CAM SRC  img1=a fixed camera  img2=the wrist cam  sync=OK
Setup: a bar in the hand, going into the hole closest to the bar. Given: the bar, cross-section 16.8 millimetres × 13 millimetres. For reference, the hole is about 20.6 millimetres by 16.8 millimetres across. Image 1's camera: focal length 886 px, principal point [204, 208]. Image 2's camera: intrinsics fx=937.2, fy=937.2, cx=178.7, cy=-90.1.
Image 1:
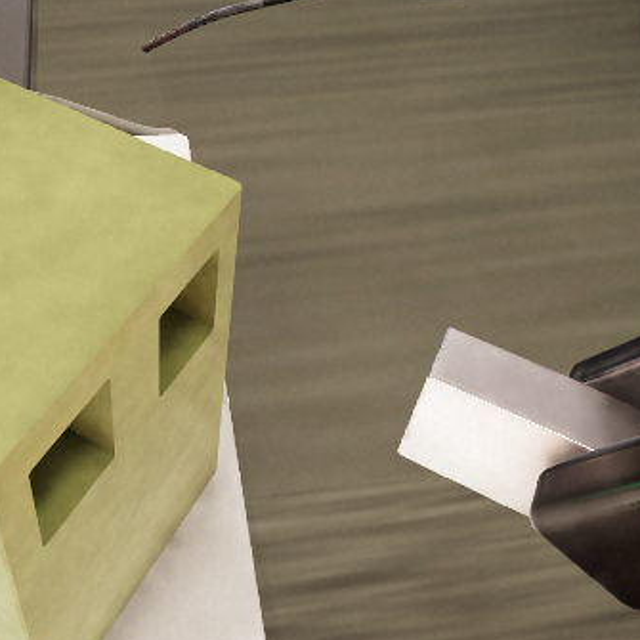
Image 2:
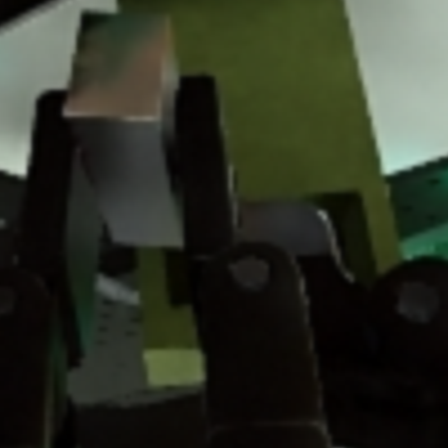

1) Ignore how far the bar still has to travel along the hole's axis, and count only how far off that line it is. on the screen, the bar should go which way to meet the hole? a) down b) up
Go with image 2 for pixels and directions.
a

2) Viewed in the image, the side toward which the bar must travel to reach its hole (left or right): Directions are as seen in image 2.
Right

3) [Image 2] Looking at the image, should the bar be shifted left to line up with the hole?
No

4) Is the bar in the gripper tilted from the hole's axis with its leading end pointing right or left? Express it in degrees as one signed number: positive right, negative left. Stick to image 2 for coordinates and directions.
3

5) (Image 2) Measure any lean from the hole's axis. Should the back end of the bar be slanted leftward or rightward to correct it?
It should be slanted rightward.

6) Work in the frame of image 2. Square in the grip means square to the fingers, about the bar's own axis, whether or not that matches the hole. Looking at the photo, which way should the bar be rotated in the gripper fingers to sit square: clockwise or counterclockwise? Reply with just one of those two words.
counterclockwise

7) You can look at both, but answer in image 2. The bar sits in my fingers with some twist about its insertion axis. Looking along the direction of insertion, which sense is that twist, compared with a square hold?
Clockwise

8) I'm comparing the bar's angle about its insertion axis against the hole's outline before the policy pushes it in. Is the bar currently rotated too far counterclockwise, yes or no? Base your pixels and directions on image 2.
No.

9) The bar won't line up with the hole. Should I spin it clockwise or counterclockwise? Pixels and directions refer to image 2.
Spin it 11° counterclockwise.

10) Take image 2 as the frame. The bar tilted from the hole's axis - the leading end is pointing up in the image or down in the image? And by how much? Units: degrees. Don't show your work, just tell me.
1° down

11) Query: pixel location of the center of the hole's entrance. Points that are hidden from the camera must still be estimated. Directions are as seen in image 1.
[188, 323]

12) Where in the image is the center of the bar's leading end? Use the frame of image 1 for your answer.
[421, 389]

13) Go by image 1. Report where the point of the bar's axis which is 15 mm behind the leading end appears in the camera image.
[520, 434]

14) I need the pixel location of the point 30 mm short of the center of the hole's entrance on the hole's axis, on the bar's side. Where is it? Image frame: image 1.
[365, 414]

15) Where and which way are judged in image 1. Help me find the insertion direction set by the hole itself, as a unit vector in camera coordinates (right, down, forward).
[-0.85, -0.39, 0.35]

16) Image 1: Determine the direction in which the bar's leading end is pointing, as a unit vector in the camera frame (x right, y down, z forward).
[-0.88, -0.38, 0.30]

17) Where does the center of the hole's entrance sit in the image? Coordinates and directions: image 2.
[202, 253]

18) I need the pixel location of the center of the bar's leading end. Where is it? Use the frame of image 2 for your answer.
[152, 201]

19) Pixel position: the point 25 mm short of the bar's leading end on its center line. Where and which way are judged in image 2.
[140, 152]

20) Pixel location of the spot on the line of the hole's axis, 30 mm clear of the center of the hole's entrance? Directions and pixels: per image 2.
[205, 213]

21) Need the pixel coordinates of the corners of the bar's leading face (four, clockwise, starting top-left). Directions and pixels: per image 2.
[124, 156], [191, 160], [183, 249], [112, 244]

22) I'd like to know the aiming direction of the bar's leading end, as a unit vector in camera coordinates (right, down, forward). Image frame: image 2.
[0.06, 0.58, 0.81]

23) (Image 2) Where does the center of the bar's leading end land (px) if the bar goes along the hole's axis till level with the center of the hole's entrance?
[156, 249]

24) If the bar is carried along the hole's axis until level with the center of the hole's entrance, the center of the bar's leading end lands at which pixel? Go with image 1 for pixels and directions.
[220, 290]

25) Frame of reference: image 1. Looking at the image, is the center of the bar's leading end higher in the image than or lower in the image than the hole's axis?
Higher

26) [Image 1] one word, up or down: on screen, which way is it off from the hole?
up
